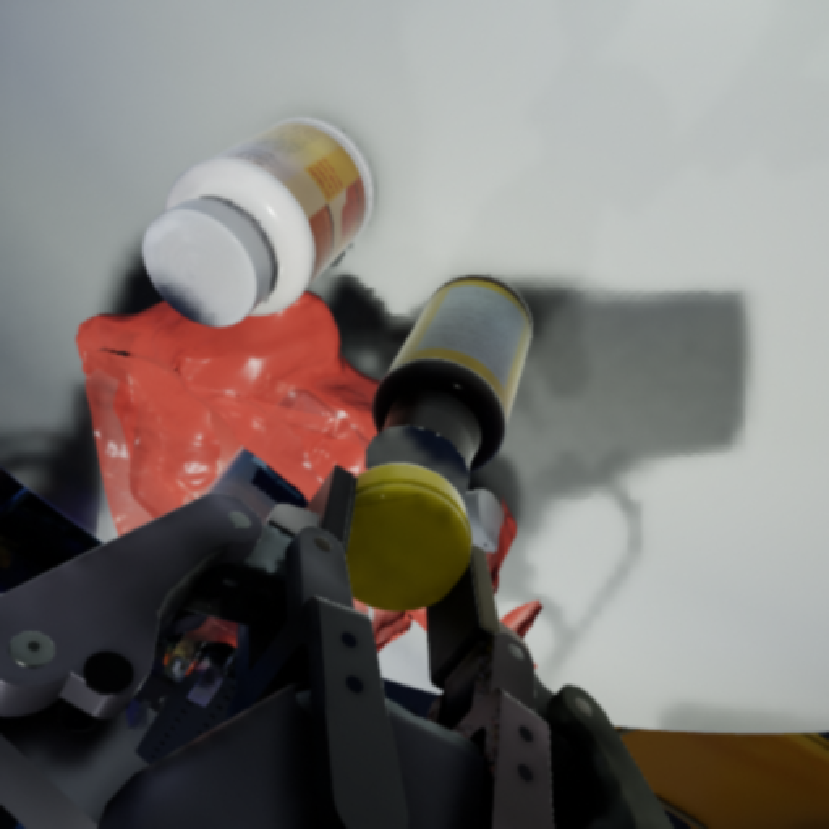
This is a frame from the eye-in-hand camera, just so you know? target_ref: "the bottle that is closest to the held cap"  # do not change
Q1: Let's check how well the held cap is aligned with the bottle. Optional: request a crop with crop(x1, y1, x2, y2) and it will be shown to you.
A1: crop(250, 350, 500, 600)
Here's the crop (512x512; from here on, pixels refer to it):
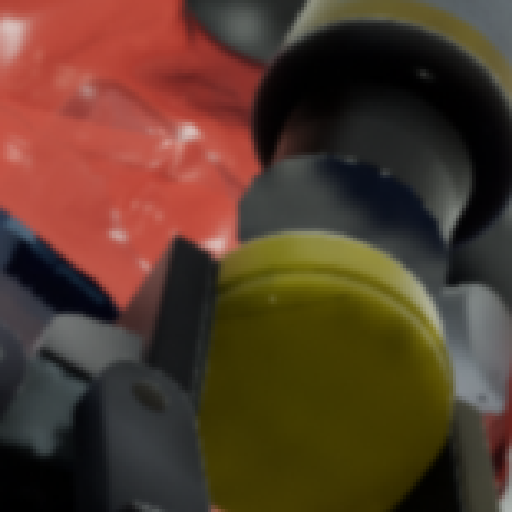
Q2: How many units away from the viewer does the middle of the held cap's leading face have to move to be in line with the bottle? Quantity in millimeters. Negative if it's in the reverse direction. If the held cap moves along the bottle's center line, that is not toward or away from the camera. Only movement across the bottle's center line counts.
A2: +4.9
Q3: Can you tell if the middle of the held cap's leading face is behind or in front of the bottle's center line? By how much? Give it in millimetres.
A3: in front, 4.9 mm
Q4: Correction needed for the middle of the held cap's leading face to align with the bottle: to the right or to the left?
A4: left
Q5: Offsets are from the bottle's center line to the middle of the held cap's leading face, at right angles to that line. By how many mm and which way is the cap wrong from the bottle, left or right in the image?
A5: 1.7 mm right
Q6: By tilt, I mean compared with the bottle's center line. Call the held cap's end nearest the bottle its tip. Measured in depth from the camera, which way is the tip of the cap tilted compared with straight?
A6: Away from the camera
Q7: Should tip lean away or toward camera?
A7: toward
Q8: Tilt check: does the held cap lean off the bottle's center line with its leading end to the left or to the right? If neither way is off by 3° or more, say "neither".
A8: left
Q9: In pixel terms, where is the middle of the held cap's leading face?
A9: (305, 356)
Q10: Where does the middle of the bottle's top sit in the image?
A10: (340, 246)
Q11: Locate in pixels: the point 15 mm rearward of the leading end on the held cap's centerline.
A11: (303, 417)
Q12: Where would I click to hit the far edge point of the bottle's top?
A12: (310, 317)
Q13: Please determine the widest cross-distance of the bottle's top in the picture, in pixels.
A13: 224 px
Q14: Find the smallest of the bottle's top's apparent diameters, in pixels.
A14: 161 px
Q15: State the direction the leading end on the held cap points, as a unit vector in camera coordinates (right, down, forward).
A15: [0.00, -0.37, 0.93]
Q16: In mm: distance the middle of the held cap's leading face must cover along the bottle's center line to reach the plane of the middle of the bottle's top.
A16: 28.8 mm
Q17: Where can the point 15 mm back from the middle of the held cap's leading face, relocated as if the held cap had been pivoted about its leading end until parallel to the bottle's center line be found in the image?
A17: (272, 436)
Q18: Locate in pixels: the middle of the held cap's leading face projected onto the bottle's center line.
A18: (286, 373)
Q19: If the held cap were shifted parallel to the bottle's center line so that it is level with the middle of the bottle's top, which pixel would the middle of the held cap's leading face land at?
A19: (358, 229)
